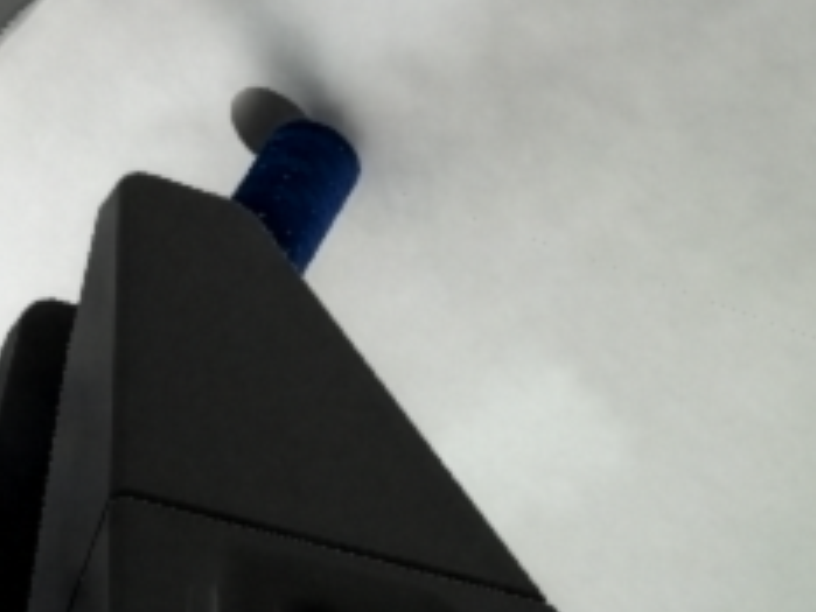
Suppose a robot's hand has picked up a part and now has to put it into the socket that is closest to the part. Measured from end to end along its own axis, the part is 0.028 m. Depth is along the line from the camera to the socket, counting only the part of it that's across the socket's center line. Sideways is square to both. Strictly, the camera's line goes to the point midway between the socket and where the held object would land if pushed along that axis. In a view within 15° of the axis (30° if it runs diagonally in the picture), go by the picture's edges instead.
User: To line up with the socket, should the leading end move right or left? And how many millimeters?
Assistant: left, 4.0 mm
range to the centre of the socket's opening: 15.5 cm
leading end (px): (315,157)

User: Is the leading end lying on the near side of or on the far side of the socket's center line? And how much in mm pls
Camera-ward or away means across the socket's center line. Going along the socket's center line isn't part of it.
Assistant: near side, 2.5 mm

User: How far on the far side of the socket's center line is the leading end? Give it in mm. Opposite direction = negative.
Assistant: -2.5
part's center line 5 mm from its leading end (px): (293,192)
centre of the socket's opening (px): (274,131)

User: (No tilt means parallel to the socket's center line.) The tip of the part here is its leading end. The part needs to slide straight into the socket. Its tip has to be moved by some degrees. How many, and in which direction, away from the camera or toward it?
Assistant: 11 degrees, toward the camera.
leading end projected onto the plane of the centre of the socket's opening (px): (322,148)
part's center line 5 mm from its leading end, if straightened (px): (284,194)
